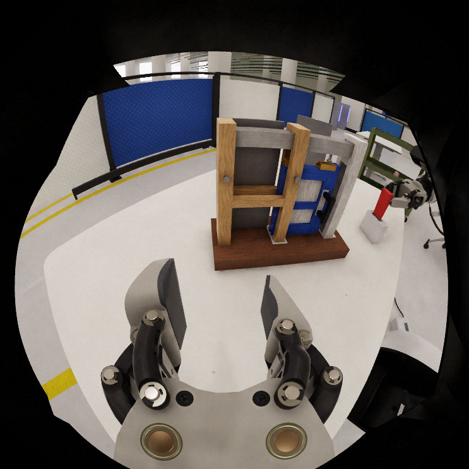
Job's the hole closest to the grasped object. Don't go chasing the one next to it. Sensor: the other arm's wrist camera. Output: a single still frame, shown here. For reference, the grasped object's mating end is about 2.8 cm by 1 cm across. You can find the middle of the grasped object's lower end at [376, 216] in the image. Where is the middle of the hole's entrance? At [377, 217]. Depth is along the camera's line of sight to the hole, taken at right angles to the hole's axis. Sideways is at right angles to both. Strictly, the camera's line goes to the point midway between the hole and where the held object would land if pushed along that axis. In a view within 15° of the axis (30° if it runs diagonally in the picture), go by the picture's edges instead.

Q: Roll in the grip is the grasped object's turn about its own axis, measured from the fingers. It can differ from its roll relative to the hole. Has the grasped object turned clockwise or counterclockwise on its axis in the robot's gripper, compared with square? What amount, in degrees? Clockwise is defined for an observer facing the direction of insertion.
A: Hard to tell from this view: somewhere between 36.0° clockwise and 4.0° counterclockwise. I'd look again from closer, or from another side.
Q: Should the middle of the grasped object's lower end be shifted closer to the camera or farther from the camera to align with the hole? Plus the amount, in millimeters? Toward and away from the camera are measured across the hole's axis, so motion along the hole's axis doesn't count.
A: Unclear from this view: probably between 5.0 mm closer and 19.0 mm farther. I'd look again from closer, or from another side.
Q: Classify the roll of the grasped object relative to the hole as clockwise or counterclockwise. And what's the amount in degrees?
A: Unclear from this view: somewhere between 7.0° clockwise and 33.0° counterclockwise. I'd look again from closer, or from another side.
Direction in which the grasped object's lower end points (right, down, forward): [-0.02, 0.73, 0.69]
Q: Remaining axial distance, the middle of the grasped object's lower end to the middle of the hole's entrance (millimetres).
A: Can't tell exactly from this far: about 0 to 39 mm. A closer look would settle it.
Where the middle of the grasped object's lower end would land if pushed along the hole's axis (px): [376, 216]
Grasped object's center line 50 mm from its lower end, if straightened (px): [385, 198]
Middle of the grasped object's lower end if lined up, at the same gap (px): [377, 216]
